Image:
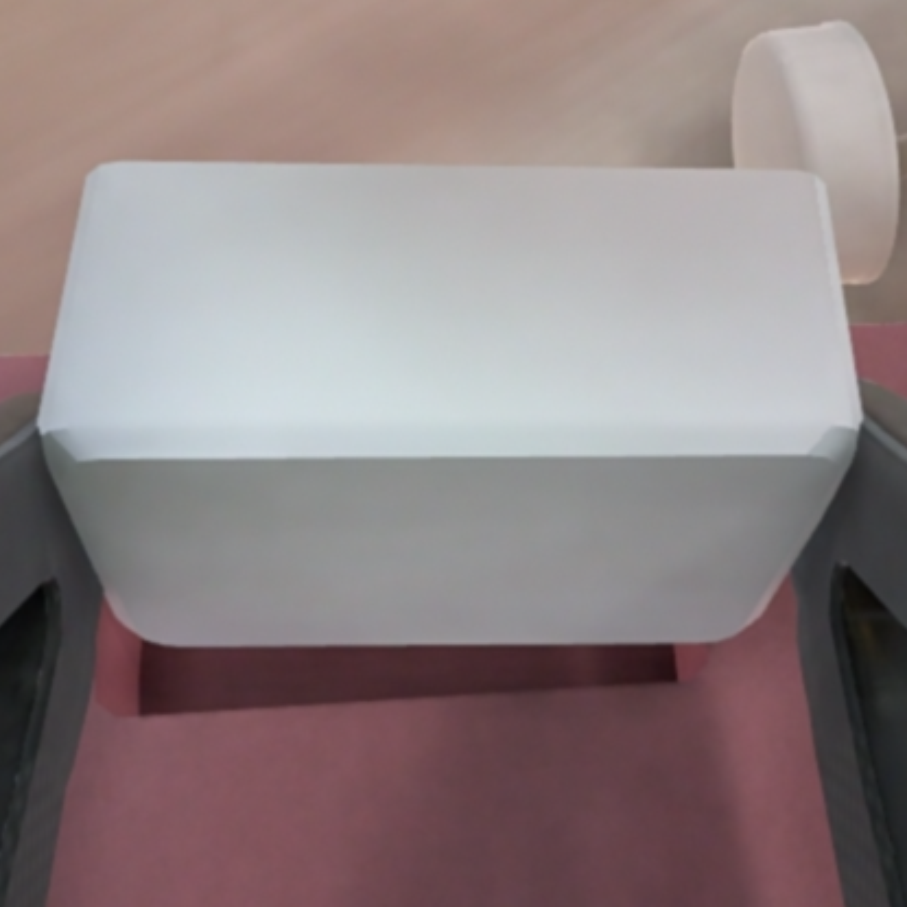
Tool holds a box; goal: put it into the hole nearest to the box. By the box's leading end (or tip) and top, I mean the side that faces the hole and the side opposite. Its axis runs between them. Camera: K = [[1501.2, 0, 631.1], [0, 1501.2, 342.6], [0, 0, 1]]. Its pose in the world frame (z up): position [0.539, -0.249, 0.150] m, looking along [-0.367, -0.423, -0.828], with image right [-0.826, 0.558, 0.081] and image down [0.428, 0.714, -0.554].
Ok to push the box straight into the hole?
Not yet. Roll the box 3° counterclockwise, as seen from its top. Move the box 4.7 mm left and 2.4 mm away from the camera. Then guide it straight in.

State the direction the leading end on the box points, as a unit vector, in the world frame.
[0.00, 0.01, -1.00]

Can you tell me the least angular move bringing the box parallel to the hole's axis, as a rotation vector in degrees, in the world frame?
[-1, 0, 0]

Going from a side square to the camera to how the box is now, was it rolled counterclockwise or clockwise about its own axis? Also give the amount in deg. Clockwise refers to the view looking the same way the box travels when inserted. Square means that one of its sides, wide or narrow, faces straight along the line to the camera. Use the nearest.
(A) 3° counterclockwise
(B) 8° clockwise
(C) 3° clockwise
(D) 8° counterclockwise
C

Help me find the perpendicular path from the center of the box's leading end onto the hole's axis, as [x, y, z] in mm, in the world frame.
[3.2, -4.2, 0.0]

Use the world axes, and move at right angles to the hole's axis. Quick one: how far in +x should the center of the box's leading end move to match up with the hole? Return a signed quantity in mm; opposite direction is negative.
3.2

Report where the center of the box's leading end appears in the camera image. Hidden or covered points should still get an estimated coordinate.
x=456, y=524

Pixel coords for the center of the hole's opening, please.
x=403, y=570

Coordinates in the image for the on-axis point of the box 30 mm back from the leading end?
x=448, y=310

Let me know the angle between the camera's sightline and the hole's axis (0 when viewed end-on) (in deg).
25°

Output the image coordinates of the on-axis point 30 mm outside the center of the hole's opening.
x=384, y=393

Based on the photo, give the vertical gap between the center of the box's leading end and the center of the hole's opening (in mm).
12.8 mm

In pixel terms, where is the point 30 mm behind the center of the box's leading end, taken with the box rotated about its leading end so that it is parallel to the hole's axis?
x=449, y=315
